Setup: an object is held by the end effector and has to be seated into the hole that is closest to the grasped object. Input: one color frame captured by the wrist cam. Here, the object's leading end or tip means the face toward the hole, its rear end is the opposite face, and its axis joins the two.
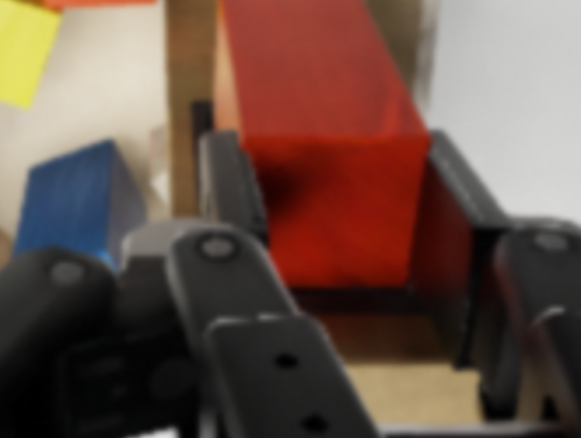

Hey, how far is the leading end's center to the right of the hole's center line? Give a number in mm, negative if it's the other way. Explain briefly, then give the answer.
Leading end at [298, 192], hole at [294, 190]
Gap along the axis ≈ 0.7 mm
Pushed straight in, it lands at [298, 196]
Its miss has a component of 4.0 px right
Scale that way ≈ 5.39 px/mm
Offset = 4.0 / 5.39 = 0.7 mm
Final answer: 0.7
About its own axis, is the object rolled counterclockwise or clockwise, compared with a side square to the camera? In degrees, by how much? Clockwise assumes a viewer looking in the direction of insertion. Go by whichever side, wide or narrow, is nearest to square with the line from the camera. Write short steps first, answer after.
Across its leading end, its midline runs from [222, 192] to [375, 193]
Square to the camera, that would run from [222, 185] to [376, 200]
So it's rolled about 10° counterclockwise
Final answer: Counterclockwise, 10 degrees
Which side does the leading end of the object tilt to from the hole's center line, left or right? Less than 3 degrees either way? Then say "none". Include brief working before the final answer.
Leading end at [298, 192]
20 mm back along its center line: [307, 98]
If it were straight, that would be at [304, 99]
The difference has a component of 2.4 px right
At about 5.71 px/mm, that's 2.4 / 5.71 = 0.4 mm
Its rear end leans asin(0.4 / 20) = 1° that way, so its leading end points left
Final answer: none
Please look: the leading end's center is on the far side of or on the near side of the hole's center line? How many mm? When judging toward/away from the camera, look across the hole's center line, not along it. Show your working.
Leading end at [298, 192], hole at [294, 190]
Gap along the axis ≈ 0.7 mm
Pushed straight in, it lands at [298, 196]
Its miss has a component of 5.5 px to the near side
Scale that way ≈ 3.0 px/mm
Offset = 5.5 / 3.0 = 1.8 mm
Final answer: Near side, 1.8 mm
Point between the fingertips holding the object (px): [318, 180]
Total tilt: 2 degrees
